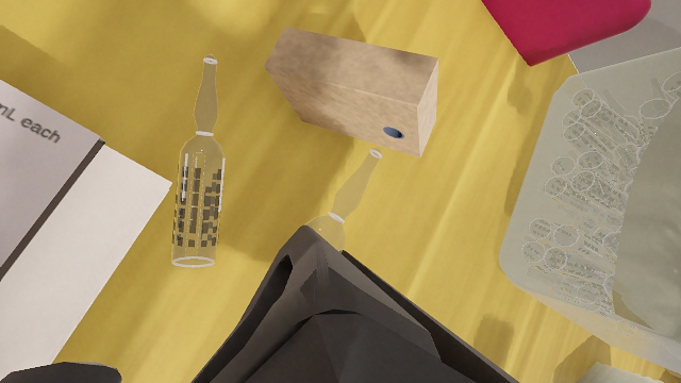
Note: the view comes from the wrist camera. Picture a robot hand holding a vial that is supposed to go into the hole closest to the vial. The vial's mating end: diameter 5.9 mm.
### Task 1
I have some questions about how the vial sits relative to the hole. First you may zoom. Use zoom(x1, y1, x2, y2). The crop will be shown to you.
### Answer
zoom(290, 100, 440, 250)
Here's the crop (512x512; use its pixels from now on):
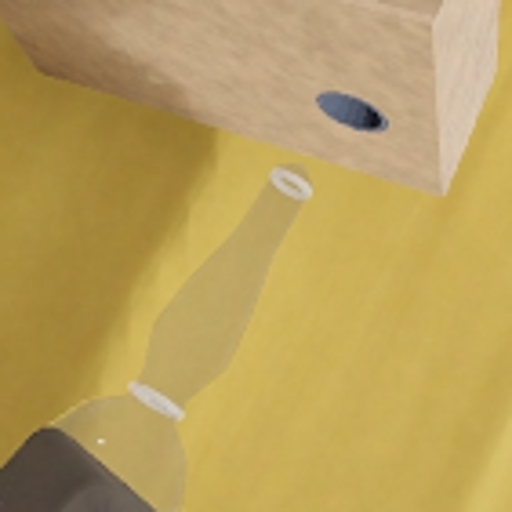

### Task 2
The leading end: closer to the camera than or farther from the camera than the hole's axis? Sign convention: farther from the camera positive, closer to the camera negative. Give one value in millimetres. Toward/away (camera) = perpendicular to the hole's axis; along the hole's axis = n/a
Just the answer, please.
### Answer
-0.8
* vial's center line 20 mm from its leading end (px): [213, 308]

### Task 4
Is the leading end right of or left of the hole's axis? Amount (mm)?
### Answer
2.7 mm left

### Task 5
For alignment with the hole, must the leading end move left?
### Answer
no

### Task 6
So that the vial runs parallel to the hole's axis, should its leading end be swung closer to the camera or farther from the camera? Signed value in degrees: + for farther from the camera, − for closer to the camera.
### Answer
-2.2
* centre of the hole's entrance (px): [352, 112]
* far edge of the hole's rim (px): [346, 123]

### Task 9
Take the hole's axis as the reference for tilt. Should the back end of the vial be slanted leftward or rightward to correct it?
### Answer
It should be slanted rightward.

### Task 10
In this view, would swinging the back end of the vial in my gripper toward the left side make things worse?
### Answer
Yes
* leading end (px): [303, 162]
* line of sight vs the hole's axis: 66.8°
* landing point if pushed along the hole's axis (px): [331, 100]
